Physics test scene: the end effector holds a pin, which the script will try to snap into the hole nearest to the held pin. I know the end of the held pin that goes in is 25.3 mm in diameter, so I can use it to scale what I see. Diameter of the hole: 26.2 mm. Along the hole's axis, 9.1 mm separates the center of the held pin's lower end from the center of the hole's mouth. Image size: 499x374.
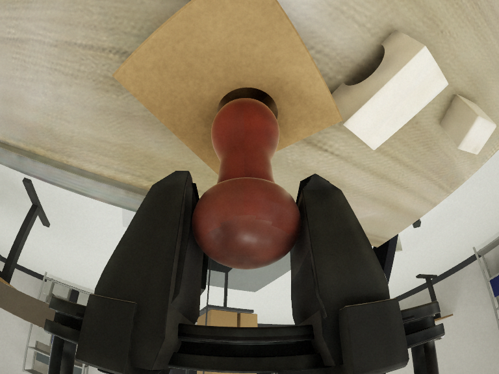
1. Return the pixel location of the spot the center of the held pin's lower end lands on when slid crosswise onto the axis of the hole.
(247, 126)
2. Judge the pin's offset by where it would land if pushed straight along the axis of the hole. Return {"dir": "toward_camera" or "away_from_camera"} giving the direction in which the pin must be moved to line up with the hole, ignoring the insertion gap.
{"dir": "away_from_camera"}
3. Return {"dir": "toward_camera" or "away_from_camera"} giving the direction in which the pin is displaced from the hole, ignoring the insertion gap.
{"dir": "toward_camera"}
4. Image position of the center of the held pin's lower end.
(245, 123)
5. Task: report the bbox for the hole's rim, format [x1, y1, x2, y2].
[216, 87, 277, 138]
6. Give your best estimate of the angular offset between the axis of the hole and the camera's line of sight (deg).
31
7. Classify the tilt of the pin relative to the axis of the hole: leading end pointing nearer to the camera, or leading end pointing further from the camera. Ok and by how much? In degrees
1° further
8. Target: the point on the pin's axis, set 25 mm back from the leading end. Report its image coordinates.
(245, 165)
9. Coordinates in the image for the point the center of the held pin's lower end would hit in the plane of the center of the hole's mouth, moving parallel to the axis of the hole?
(245, 111)
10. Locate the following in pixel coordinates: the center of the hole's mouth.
(247, 114)
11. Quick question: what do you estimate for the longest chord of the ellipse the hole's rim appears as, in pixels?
61
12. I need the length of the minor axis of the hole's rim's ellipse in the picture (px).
51
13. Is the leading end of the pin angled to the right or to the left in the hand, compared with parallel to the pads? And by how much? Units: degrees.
1° left
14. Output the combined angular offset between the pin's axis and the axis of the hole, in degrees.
1
